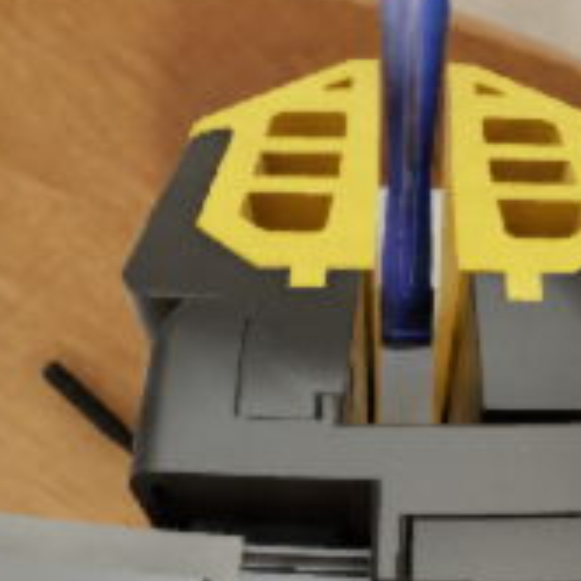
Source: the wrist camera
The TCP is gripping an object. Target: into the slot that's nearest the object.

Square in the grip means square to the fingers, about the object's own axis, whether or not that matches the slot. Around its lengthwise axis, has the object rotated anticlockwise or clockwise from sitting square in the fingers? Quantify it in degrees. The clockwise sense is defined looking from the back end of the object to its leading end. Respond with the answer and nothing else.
1° clockwise

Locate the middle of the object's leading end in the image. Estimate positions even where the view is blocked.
[403, 339]

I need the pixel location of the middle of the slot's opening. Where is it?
[401, 340]

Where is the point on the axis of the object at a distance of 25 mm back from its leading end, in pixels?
[407, 245]

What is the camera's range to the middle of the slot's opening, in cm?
19.2 cm

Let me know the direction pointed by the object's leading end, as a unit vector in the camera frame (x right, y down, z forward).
[0.01, 0.81, 0.58]

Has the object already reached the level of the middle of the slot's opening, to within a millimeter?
yes

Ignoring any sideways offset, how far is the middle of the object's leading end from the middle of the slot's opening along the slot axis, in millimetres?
0.1 mm

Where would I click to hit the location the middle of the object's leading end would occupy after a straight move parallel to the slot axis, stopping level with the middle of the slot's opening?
[403, 340]

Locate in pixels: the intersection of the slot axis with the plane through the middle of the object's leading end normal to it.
[401, 339]
